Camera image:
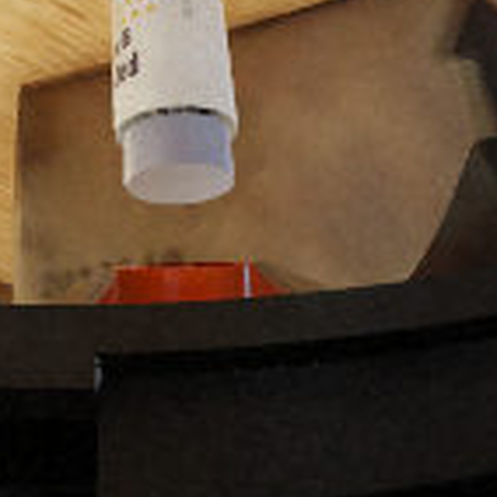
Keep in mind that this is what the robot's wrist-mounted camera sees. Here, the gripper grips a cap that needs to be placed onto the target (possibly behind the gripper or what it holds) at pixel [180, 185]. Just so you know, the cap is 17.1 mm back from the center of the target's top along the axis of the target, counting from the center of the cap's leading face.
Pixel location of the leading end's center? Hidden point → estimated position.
(184, 265)
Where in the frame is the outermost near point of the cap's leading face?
(183, 267)
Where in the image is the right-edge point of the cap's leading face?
(254, 262)
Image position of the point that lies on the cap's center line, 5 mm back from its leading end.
(184, 290)
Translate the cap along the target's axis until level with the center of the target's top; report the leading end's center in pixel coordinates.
(179, 185)
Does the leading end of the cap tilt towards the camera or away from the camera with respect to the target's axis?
towards
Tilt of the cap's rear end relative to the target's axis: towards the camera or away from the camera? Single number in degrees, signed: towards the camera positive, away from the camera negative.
-19
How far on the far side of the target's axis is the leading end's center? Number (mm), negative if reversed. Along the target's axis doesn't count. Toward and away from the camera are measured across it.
0
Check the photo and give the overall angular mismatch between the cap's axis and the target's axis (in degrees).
19°
